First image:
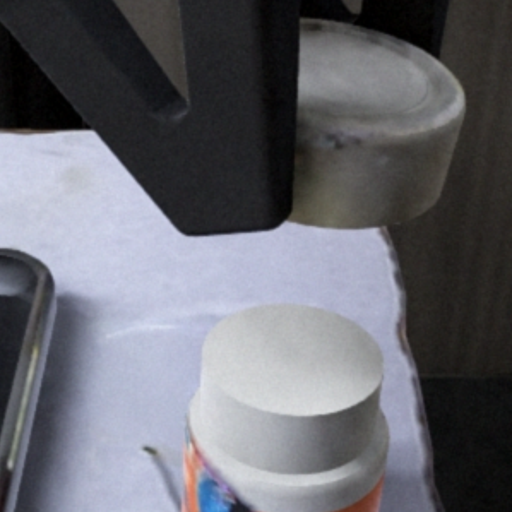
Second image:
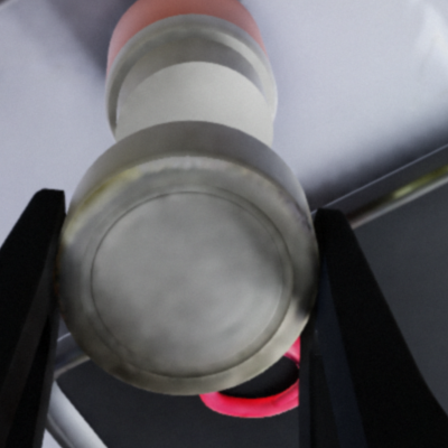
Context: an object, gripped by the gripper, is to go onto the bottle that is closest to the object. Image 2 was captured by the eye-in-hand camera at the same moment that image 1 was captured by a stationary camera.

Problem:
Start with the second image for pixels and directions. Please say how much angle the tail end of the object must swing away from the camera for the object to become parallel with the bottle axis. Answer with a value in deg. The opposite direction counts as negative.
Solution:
6

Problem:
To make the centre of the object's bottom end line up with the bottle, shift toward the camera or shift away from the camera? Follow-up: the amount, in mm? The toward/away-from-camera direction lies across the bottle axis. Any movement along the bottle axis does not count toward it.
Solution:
Away, 0.3 mm

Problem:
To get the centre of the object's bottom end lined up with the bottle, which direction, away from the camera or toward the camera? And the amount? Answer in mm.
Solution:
Away, 0.3 mm

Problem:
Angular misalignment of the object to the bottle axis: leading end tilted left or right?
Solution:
Right

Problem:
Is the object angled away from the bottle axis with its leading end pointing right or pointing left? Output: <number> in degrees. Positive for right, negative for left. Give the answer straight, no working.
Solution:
3
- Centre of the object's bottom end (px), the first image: [310, 161]
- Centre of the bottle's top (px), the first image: [292, 356]
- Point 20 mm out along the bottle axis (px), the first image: [298, 229]
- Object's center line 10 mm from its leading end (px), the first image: [324, 87]
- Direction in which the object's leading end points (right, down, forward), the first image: [-0.09, 0.83, 0.55]
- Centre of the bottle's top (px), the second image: [195, 136]
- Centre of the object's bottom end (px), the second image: [188, 237]
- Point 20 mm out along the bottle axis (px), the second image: [201, 203]
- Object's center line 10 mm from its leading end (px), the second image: [186, 275]
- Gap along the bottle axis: 28.8 mm
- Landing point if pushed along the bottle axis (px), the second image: [183, 136]
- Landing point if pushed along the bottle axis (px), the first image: [299, 349]
